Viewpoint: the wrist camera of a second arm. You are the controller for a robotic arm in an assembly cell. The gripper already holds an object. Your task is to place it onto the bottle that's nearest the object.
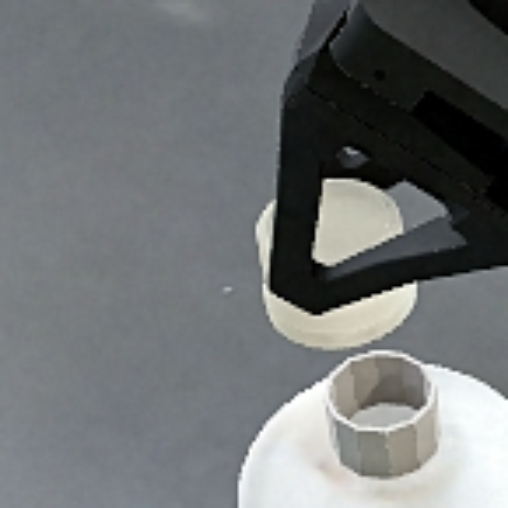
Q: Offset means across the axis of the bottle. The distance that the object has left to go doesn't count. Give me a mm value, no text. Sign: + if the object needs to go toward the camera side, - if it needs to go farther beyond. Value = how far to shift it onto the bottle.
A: -3.7
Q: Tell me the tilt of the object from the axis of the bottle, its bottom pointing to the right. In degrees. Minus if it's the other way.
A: 0.9
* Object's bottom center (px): (342, 298)
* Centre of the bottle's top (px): (380, 390)
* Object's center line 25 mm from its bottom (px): (329, 223)
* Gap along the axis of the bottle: 39.9 mm
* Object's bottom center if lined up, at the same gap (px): (366, 286)
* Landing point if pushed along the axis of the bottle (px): (357, 402)
